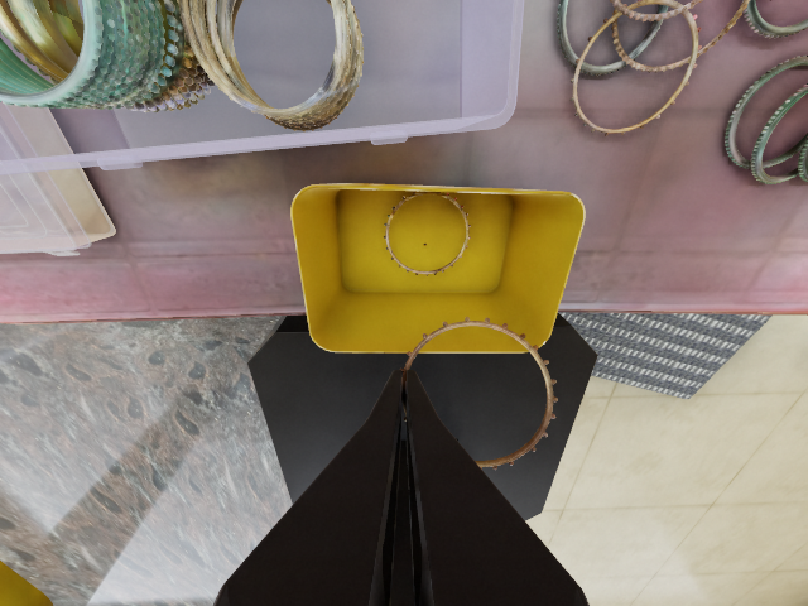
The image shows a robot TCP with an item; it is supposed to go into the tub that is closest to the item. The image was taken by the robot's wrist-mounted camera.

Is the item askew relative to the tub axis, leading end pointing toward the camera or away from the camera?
Away
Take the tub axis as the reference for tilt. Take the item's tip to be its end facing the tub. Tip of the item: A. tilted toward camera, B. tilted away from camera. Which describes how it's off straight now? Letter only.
B
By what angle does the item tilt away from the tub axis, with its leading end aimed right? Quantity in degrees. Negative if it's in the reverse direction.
4
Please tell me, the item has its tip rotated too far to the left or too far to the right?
Too far to the right.
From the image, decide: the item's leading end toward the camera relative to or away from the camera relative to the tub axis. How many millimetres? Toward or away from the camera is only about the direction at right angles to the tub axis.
Away, 29 mm
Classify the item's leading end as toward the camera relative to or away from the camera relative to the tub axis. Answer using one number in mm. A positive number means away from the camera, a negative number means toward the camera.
29
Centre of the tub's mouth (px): [435, 281]
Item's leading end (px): [473, 392]
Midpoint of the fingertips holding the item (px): [404, 382]
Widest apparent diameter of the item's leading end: 159 px
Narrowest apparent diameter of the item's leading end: 147 px
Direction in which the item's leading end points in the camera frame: [0.19, -0.05, 0.98]
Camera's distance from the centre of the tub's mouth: 13.8 cm
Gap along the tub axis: 45 mm
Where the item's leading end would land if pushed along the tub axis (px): [452, 329]
